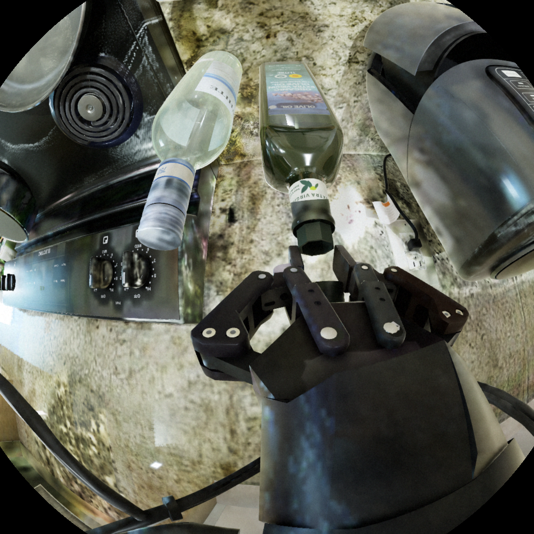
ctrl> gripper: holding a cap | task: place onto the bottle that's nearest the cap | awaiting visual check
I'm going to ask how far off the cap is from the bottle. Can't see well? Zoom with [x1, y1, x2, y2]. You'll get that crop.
[280, 210, 380, 310]
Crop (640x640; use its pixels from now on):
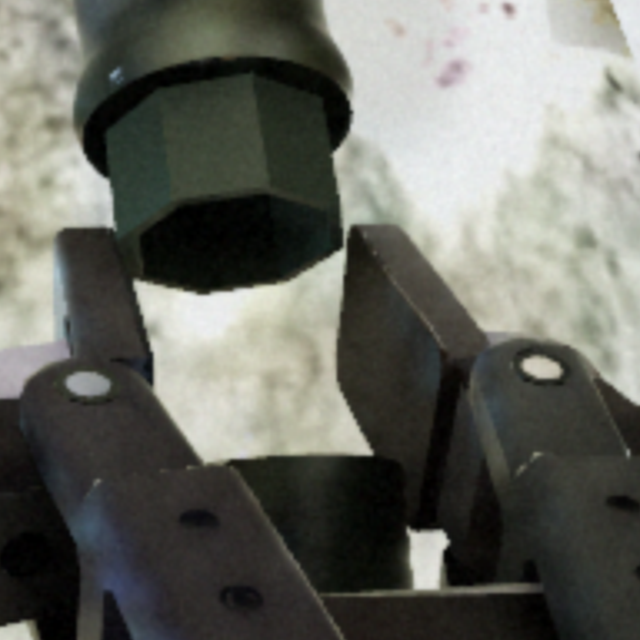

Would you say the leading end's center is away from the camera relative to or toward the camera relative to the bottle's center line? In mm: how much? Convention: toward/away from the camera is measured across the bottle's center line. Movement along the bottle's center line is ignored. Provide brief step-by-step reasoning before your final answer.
Leading end at x=264, y=479, bottle at x=233, y=244
Gap along the axis ≈ 22.8 mm
Pushed straight on, it lands at x=241, y=289
Its miss has a component of 45.5 px away from the camera
Scale that way ≈ 3.81 px/mm
Offset = 45.5 / 3.81 = 11.9 mm
Answer: 11.9 mm away

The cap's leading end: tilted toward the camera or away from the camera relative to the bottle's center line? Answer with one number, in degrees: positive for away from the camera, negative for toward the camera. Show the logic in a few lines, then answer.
If it were straight, the cap would be seen about 74° from end-on
It's seen about 81° from end-on
Its back end leans 81 - 74 = 7° away from the camera, so its leading end points toward the camera
Answer: -7

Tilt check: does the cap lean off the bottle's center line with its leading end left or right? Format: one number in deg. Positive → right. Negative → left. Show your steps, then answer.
Leading end at x=264, y=479
10 mm back along its center line: x=270, y=571
If it were straight, that would be at x=273, y=569
The difference has a component of 3.3 px left
At about 9.21 px/mm, that's 3.3 / 9.21 = 0.4 mm
Its back end leans asin(0.4 / 10) = 2° that way, so its leading end points right
Answer: +2

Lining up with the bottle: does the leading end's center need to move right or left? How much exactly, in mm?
0.3 mm left
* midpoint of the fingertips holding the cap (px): x=227, y=295
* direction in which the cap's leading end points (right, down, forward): [-0.03, -0.97, 0.24]
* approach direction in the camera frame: [-0.03, -0.93, 0.37]
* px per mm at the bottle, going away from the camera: 4.1
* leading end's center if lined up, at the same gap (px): x=257, y=447
